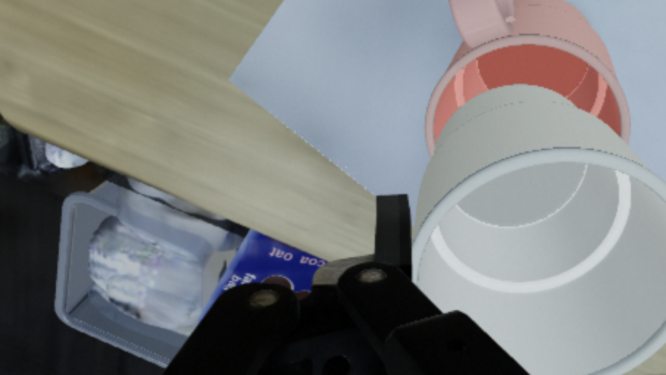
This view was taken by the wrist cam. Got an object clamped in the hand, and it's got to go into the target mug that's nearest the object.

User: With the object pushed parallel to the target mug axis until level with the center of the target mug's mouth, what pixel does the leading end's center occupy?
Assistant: [515, 137]
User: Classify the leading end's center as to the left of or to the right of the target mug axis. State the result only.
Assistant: left
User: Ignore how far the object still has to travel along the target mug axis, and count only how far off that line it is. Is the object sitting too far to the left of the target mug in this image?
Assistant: Yes
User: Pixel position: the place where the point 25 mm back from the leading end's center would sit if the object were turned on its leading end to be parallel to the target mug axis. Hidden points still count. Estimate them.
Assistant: [506, 206]
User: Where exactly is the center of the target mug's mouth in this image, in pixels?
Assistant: [523, 135]
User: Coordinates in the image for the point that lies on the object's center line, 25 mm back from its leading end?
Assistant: [524, 199]
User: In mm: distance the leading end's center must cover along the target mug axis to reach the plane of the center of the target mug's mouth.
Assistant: 14.6 mm
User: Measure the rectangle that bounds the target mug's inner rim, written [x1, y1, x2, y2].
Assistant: [432, 45, 620, 212]
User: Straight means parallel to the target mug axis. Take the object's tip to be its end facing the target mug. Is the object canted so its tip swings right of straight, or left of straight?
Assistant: Left
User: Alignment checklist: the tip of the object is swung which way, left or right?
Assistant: left
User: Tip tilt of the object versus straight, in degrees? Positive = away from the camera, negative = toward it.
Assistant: +6°
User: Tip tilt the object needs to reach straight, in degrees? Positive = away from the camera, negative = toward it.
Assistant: -6°
